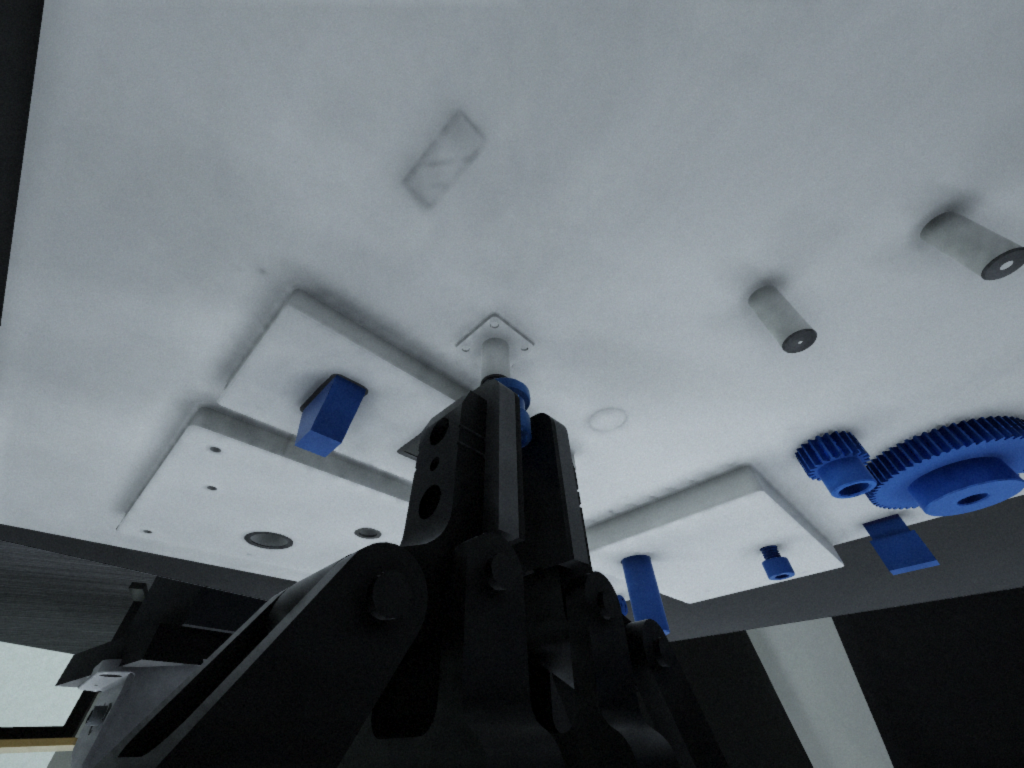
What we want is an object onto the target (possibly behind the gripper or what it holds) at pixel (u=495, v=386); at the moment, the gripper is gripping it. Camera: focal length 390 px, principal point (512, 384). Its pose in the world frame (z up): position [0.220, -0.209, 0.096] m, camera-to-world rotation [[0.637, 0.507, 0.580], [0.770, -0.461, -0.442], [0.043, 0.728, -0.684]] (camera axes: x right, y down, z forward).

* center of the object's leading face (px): (503, 394)
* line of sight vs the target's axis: 47.1°
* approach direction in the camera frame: [-0.04, -0.73, 0.68]
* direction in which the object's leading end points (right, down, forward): [-0.03, -0.73, 0.68]
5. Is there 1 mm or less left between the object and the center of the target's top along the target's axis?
yes
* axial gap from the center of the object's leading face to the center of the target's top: 0 mm
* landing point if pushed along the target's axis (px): (503, 393)
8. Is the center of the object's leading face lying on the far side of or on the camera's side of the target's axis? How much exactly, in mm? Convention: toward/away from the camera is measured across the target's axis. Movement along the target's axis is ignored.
3 mm to the far side
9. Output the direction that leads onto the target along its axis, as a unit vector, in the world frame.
[0.00, 0.00, -1.00]
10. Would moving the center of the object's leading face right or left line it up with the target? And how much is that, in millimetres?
2 mm left
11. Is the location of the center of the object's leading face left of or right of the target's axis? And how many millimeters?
2 mm right
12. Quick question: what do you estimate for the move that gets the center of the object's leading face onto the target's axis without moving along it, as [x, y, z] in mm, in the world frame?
[-3.6, 0.3, 0.0]
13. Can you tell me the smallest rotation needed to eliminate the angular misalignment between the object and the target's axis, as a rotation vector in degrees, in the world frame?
[0, 0, 0]
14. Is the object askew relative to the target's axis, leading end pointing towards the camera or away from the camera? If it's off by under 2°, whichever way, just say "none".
none
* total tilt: 0.5°
